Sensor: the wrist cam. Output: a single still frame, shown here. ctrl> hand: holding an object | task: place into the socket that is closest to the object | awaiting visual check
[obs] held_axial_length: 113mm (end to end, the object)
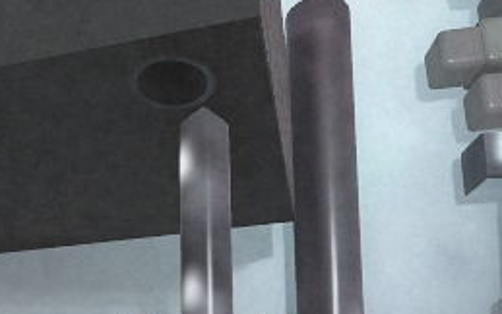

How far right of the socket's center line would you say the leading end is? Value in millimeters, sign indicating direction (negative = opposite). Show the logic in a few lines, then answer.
Leading end at (203, 108), socket at (172, 84)
Gap along the axis ≈ 3.8 mm
Pushed straight in, it lands at (202, 86)
Its miss has a component of 30.5 px right
Scale that way ≈ 6.19 px/mm
Offset = 30.5 / 6.19 = 4.9 mm
Answer: 4.9
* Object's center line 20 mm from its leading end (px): (205, 229)
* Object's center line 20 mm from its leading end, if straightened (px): (208, 230)
